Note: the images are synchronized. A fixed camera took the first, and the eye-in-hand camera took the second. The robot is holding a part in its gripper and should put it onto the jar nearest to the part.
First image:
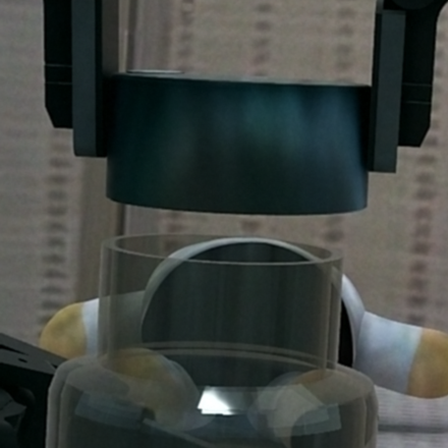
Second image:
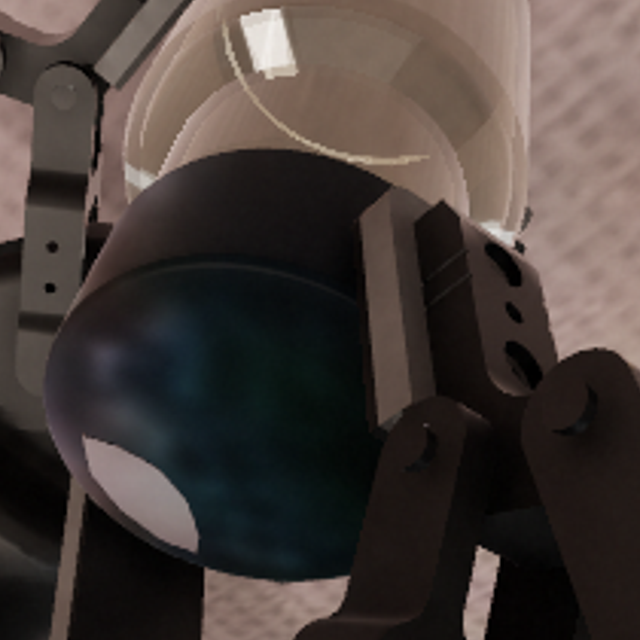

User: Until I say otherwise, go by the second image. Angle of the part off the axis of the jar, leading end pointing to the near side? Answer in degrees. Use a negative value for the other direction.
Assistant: +0.8
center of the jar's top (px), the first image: (223, 247)
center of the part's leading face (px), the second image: (285, 319)
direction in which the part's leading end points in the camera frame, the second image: [0.19, -0.63, 0.75]
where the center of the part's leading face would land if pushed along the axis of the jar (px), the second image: (296, 280)
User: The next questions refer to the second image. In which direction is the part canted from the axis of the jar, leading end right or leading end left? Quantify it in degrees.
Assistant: 0.4 deg right
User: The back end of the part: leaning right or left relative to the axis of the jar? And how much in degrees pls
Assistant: 0.4 deg left
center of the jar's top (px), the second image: (289, 291)
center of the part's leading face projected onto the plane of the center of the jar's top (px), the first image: (234, 248)
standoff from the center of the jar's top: 10.7 mm
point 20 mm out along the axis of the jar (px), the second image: (268, 366)
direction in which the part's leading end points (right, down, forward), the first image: [-0.05, 1.00, 0.08]
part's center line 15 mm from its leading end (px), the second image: (267, 380)
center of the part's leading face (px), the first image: (237, 201)
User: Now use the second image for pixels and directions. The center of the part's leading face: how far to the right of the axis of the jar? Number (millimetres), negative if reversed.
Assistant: +0.5
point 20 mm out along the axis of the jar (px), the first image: (228, 160)
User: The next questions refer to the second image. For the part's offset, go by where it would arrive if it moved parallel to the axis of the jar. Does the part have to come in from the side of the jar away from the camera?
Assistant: No
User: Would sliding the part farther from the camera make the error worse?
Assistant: No
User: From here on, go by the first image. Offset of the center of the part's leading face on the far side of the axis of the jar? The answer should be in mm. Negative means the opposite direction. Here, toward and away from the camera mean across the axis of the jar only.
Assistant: +0.5
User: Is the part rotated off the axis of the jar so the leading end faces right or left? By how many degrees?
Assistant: 0.9 deg right
